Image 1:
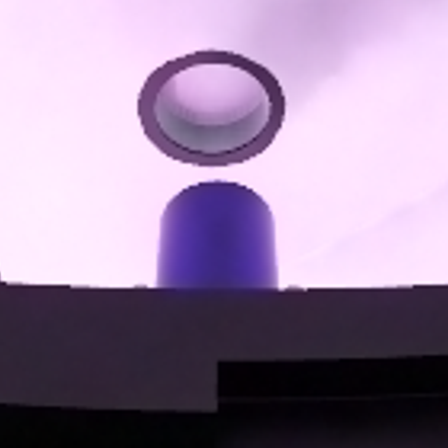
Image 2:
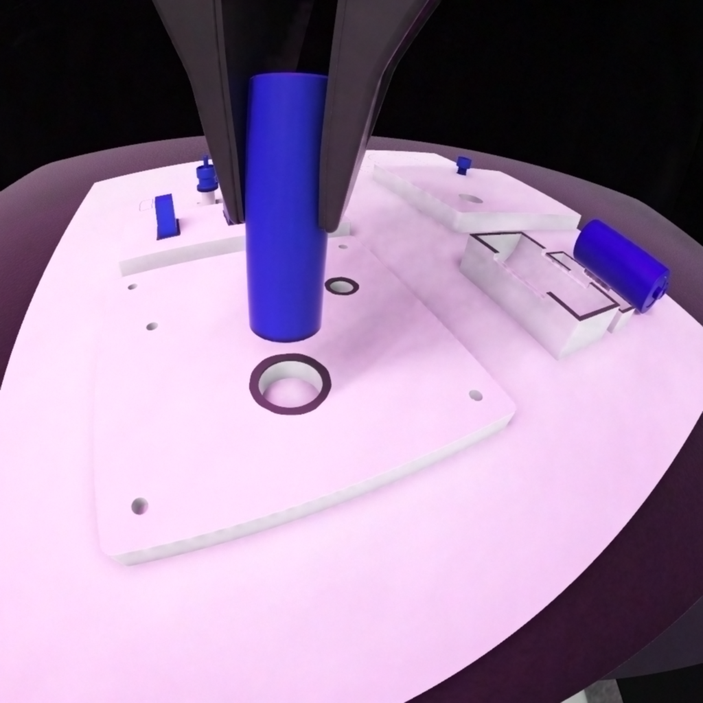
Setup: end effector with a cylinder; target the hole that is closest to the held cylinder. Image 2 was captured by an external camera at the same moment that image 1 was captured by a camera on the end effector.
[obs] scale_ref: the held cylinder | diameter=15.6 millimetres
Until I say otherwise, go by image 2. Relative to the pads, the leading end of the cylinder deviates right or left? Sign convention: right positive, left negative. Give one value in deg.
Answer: 0.0

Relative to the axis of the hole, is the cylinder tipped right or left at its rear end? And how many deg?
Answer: Right, 1.3 deg

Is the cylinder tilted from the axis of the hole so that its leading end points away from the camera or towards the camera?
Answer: Towards

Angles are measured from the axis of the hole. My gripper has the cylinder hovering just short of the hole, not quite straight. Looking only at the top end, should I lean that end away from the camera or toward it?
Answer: Toward the camera.

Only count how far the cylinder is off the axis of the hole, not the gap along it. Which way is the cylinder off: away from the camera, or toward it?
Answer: toward

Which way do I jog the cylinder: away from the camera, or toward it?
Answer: away
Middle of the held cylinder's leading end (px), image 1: (217, 225)
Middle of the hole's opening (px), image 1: (212, 110)
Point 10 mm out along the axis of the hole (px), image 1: (213, 150)
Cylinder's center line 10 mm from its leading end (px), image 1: (217, 266)
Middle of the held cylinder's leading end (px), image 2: (285, 323)
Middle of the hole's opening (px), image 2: (290, 382)
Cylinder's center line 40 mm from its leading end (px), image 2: (292, 127)
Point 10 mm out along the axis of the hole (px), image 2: (289, 354)
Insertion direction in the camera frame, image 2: [-0.10, 0.73, 0.68]
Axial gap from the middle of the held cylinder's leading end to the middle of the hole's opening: 22.7 mm
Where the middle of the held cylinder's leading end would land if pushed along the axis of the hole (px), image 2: (288, 392)
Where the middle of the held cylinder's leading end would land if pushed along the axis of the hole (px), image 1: (215, 129)

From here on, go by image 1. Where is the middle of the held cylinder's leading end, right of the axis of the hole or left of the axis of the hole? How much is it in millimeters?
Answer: Right, 0.3 mm

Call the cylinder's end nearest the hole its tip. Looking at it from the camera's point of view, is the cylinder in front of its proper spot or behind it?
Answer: behind

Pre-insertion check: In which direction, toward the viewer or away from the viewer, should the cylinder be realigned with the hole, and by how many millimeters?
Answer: Toward the viewer, 3.6 mm
